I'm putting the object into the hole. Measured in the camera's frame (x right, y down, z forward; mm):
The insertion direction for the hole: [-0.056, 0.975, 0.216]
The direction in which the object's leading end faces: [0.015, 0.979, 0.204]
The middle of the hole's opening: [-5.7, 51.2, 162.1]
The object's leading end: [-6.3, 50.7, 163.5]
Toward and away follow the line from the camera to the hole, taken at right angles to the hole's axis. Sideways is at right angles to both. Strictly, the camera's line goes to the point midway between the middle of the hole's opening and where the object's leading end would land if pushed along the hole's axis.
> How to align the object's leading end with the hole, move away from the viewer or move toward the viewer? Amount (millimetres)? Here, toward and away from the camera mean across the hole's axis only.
toward, 1 mm

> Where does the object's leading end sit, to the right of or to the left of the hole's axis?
left

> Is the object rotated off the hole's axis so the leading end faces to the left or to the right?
right

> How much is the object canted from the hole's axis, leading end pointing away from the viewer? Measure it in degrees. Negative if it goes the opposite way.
-0.8
